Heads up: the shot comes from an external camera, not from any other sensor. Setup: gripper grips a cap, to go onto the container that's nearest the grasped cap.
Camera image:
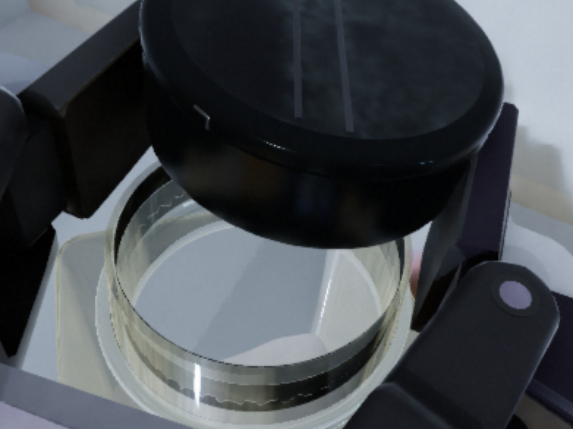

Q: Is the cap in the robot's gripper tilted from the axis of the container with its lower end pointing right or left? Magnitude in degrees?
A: 4° left
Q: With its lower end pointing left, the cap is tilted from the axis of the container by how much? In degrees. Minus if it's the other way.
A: 4
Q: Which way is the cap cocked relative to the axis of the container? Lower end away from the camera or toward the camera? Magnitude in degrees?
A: 1° away
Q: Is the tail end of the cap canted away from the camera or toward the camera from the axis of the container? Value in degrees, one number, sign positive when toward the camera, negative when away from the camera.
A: 1
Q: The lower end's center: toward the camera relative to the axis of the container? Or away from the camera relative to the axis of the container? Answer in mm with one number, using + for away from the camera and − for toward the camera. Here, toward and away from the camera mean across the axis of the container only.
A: 19
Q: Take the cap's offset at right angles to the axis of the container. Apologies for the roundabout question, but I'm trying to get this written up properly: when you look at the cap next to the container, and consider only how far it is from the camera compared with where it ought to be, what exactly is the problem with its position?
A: It's too far from the camera
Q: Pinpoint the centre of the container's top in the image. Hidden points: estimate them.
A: (268, 233)
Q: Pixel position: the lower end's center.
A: (315, 121)
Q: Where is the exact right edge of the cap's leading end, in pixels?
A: (462, 149)
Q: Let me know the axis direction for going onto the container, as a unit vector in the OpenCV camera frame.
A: [-0.21, 0.65, 0.73]
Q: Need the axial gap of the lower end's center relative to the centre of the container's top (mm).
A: 9
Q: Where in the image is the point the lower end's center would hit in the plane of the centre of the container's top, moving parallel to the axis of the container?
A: (310, 157)
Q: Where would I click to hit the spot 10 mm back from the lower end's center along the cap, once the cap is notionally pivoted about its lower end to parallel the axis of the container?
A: (322, 75)
